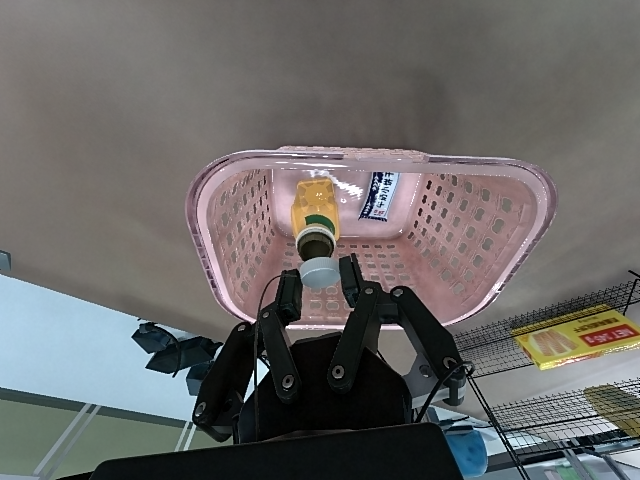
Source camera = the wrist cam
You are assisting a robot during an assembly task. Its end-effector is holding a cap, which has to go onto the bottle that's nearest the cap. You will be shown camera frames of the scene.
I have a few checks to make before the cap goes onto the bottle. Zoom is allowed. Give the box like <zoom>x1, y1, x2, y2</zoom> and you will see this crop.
<zoom>250, 220, 350, 320</zoom>
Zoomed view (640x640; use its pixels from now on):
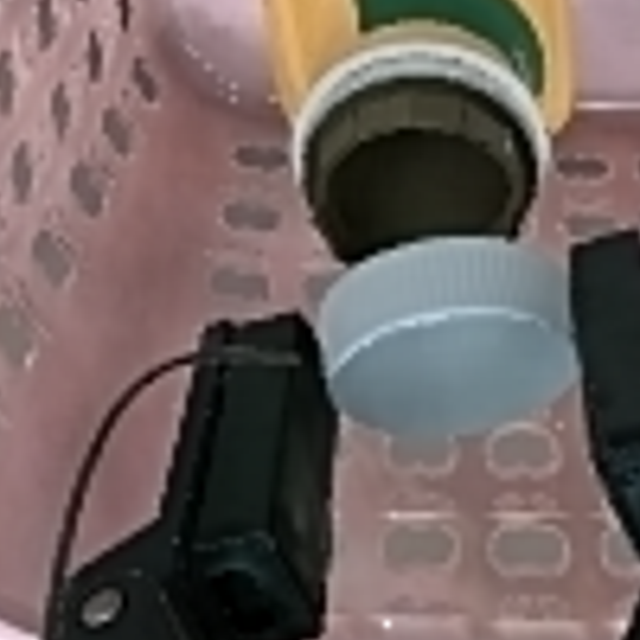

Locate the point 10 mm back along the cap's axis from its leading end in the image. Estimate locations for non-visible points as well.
(453, 365)

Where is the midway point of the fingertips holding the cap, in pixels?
(450, 310)

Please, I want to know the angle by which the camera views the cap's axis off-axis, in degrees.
59.4

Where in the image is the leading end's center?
(445, 307)

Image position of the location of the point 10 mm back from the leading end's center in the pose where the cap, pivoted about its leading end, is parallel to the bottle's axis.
(446, 352)

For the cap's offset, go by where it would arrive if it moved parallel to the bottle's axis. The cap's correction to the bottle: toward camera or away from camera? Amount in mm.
Toward camera, 11.8 mm.

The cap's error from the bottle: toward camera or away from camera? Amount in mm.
Away from camera, 11.8 mm.

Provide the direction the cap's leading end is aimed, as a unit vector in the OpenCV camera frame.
[-0.12, -0.78, 0.62]

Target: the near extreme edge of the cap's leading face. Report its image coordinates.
(450, 236)

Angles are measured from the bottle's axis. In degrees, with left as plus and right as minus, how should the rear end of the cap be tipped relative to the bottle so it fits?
+6.1°

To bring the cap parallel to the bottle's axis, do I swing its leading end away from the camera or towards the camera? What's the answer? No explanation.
away

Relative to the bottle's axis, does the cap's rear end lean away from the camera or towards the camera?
away

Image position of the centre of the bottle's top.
(419, 209)

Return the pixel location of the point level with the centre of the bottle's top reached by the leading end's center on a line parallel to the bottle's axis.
(444, 268)
